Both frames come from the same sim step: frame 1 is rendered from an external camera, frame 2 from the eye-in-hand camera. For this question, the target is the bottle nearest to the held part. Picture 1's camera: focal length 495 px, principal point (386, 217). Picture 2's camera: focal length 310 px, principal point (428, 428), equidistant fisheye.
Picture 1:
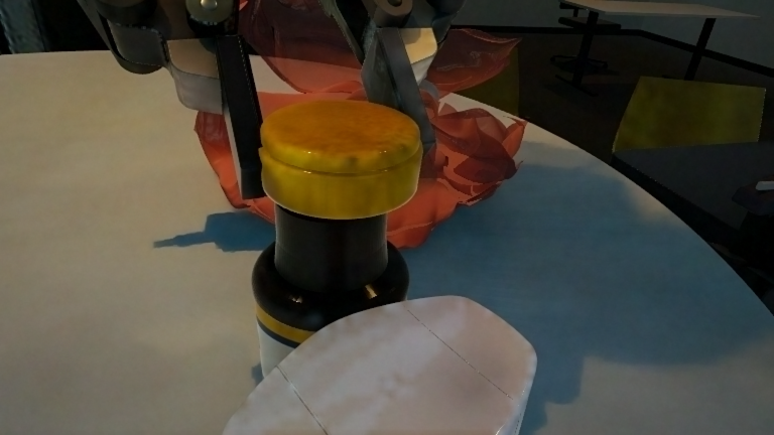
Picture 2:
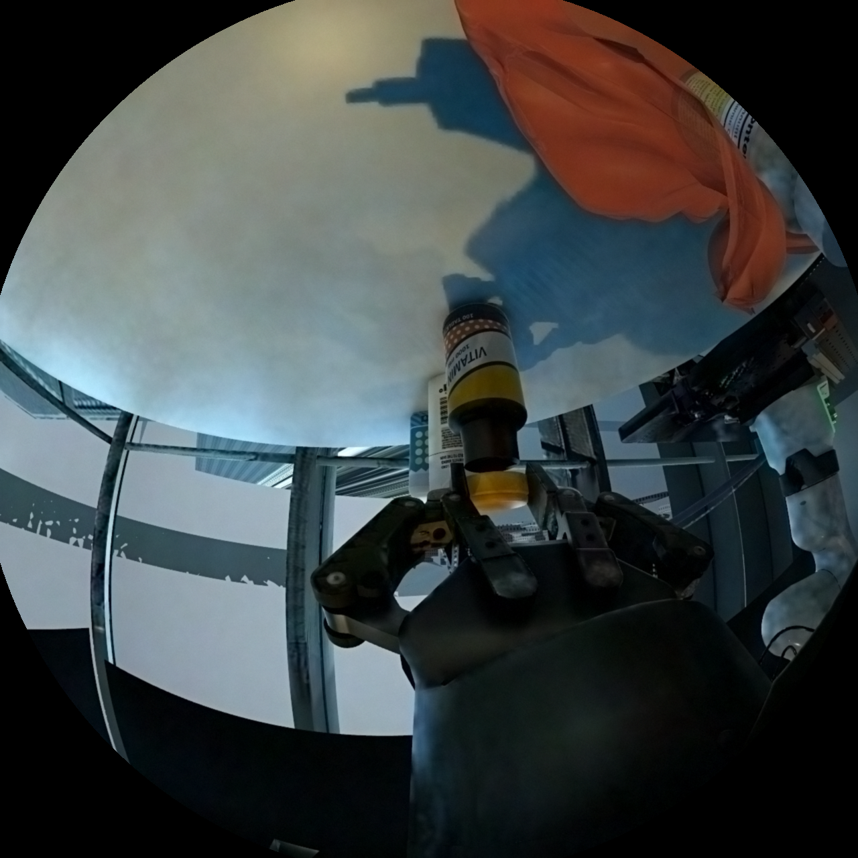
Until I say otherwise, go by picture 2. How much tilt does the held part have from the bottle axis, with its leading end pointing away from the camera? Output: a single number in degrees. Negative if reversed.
0

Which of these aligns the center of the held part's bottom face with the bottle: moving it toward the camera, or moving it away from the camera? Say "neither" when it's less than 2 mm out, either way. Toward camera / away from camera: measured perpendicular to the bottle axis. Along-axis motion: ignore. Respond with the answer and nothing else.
Toward

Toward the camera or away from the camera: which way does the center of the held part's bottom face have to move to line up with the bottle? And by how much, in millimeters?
Toward, 6 mm

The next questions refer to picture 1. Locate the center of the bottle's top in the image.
(331, 193)

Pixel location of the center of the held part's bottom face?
(340, 179)

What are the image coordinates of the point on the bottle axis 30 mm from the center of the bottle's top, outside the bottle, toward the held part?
(331, 85)

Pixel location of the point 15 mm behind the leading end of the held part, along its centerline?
(341, 124)

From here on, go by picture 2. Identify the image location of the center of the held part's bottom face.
(492, 480)

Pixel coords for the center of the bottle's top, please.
(492, 465)

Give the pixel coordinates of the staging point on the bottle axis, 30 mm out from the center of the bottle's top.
(495, 518)

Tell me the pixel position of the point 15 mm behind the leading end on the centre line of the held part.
(494, 506)

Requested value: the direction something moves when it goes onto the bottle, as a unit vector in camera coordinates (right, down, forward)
[-0.01, -0.91, 0.40]

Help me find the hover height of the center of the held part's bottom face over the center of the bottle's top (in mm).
7 mm

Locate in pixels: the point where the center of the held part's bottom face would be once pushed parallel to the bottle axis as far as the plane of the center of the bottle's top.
(491, 468)

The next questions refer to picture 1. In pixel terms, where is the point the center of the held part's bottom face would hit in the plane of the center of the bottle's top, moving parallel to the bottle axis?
(340, 203)
